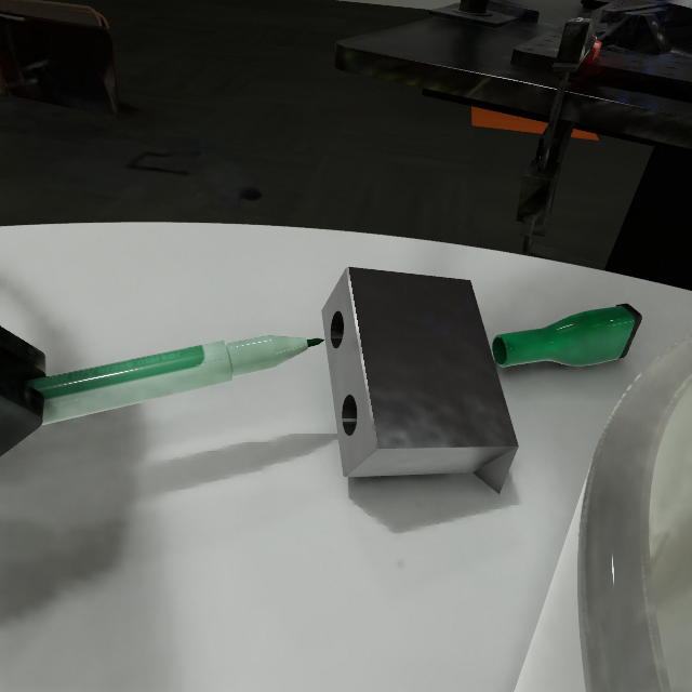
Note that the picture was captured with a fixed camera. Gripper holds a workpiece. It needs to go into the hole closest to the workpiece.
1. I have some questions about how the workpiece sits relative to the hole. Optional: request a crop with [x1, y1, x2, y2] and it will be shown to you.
[180, 230, 390, 440]
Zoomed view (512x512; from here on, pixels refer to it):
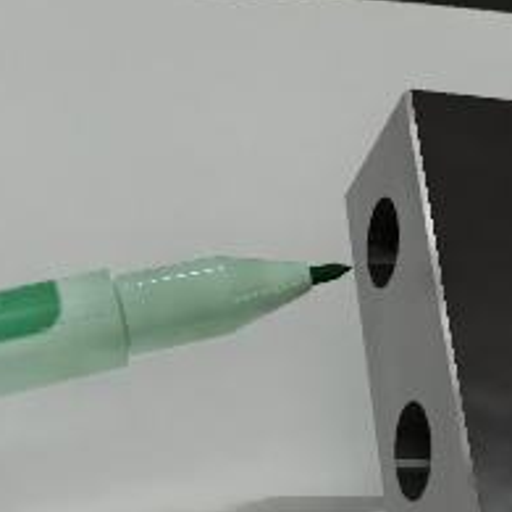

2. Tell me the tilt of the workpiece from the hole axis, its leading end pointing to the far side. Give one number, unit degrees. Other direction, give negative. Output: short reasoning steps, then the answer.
If it were straight, the workpiece would be seen about 71° from end-on
It's seen about 75° from end-on
Its tail end leans 75 - 71 = 4° to the far side, so its leading end points to the near side
=> -4

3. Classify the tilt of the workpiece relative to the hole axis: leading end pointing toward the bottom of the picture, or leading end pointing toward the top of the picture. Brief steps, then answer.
Leading end at (353, 267)
30 mm back along its center line: (66, 330)
If it were straight, that would be at (61, 250)
The difference has a component of 80.4 px toward the bottom of the picture
At about 10.27 px/mm, that's 80.4 / 10.27 = 7.8 mm
Its tail end leans asin(7.8 / 30) = 15° that way, so its leading end points toward the top of the picture
=> Up

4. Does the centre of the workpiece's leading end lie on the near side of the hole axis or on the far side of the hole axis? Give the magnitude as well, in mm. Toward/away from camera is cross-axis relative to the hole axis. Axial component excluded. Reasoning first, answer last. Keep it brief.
Leading end at (353, 267), hole at (382, 242)
Gap along the axis ≈ 4.4 mm
Pushed straight in, it lands at (393, 269)
Its miss has a component of 12.2 px to the near side
Scale that way ≈ 3.24 px/mm
Offset = 12.2 / 3.24 = 3.8 mm
=> 3.8 mm to the near side

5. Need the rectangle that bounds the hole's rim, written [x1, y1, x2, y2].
[366, 196, 399, 288]

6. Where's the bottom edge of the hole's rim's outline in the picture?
(379, 288)

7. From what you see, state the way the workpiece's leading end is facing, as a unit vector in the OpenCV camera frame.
[0.93, -0.21, 0.29]

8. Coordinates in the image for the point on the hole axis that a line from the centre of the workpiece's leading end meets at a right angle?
(344, 240)
